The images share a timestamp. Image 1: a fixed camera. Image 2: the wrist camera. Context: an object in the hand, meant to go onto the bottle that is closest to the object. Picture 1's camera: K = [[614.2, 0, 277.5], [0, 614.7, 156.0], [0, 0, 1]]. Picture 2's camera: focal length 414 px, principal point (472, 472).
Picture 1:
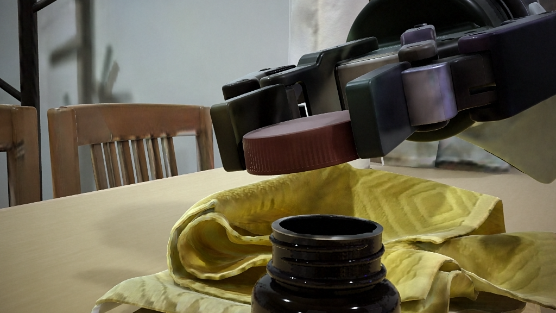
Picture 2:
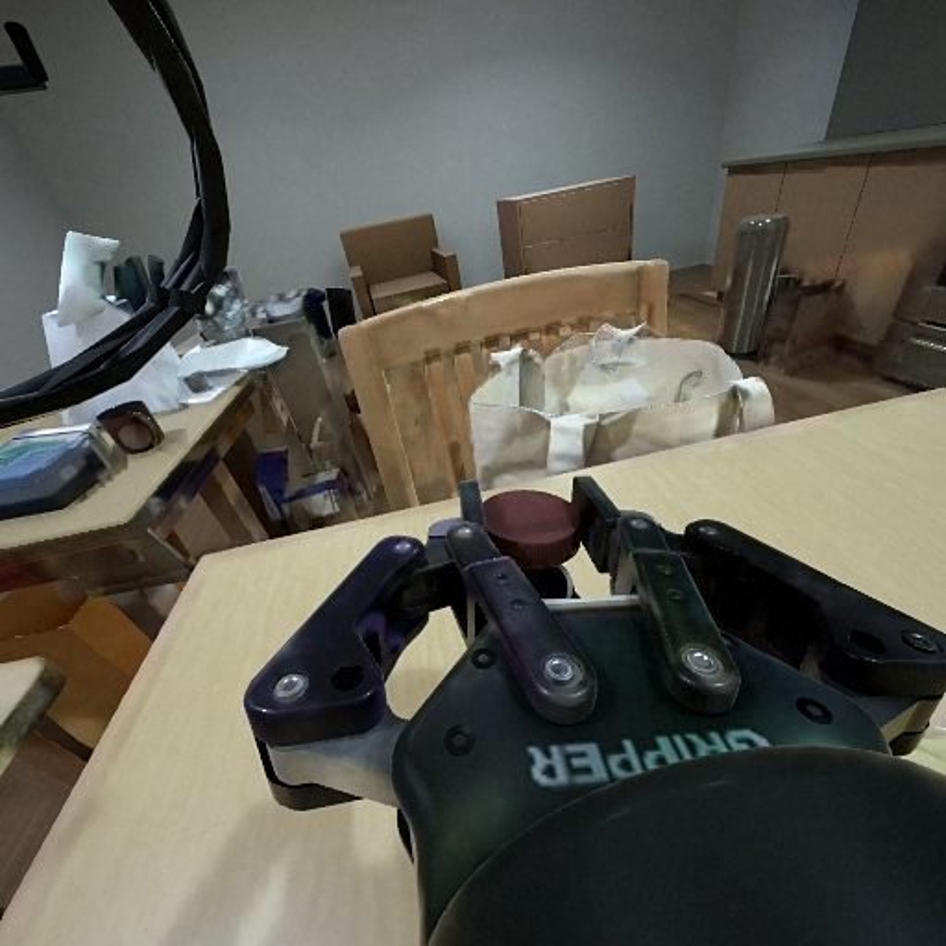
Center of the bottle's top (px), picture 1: (327, 224)
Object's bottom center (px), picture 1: (314, 157)
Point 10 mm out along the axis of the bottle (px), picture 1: (327, 193)
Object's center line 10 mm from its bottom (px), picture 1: (307, 125)
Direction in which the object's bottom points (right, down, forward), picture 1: [0.20, 0.97, 0.15]
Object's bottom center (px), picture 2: (527, 536)
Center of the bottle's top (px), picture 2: (530, 584)
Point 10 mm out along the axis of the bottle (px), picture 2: (527, 568)
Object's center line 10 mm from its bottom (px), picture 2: (528, 514)
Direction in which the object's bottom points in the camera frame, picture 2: [0.01, 0.90, 0.43]
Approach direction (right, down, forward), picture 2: [0.16, 0.81, 0.56]
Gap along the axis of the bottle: 22 mm
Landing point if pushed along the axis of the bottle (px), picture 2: (531, 572)
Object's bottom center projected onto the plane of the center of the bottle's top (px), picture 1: (312, 227)
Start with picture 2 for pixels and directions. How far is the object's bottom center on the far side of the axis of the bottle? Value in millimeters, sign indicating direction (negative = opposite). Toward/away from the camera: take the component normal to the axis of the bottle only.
+6
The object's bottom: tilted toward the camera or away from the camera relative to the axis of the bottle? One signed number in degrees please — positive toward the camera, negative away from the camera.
+10
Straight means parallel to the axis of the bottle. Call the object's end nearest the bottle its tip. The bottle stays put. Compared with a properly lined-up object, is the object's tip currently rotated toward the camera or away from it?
The tip is rotated 10° toward the camera.
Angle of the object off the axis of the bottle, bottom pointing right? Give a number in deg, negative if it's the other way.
-8
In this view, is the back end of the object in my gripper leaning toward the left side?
No
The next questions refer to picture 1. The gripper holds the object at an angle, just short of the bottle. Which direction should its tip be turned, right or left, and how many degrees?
Left, 12 degrees
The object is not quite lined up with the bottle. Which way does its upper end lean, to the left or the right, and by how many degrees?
To the left, 12°
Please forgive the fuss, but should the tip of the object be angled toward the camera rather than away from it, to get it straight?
Yes
